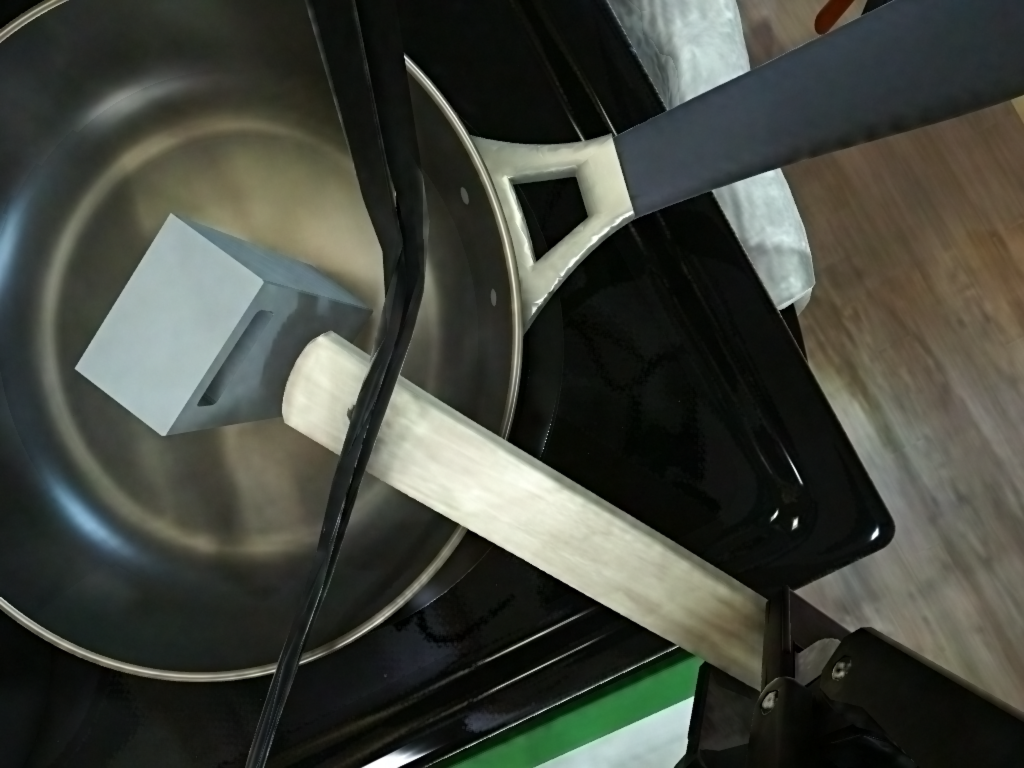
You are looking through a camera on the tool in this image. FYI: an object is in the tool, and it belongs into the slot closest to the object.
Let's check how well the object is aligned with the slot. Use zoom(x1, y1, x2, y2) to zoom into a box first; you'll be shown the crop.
zoom(90, 80, 720, 710)
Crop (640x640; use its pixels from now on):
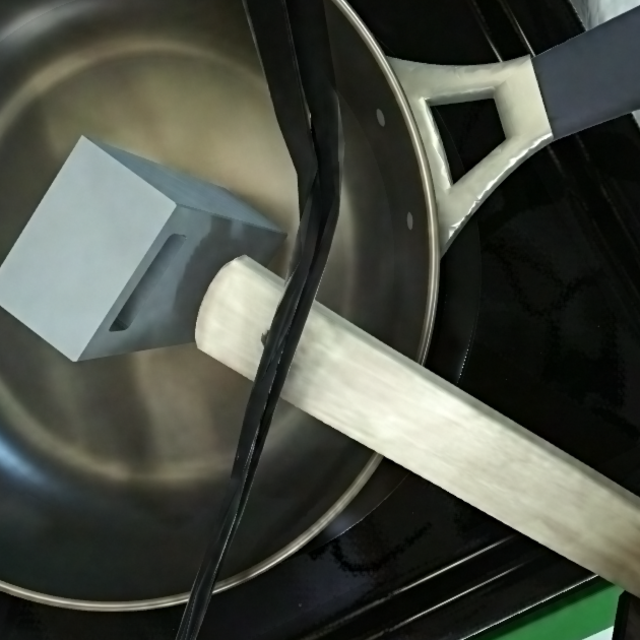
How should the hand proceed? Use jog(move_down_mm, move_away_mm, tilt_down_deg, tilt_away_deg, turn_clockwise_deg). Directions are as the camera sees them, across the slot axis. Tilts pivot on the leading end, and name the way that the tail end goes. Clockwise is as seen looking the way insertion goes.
jog(6.4, 0.1, 6, -4, 17)
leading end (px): (208, 294)
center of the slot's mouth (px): (148, 283)
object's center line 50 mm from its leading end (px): (383, 398)
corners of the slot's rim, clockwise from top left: (170, 232), (188, 235), (127, 330), (106, 332)
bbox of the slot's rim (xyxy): [106, 232, 188, 332]
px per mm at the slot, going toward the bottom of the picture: 4.2
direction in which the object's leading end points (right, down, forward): [-0.86, -0.51, -0.01]
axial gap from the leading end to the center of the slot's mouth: 13.4 mm
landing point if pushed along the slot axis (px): (165, 262)
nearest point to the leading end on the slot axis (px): (190, 314)
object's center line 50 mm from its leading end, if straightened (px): (372, 415)
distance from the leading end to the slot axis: 6.4 mm
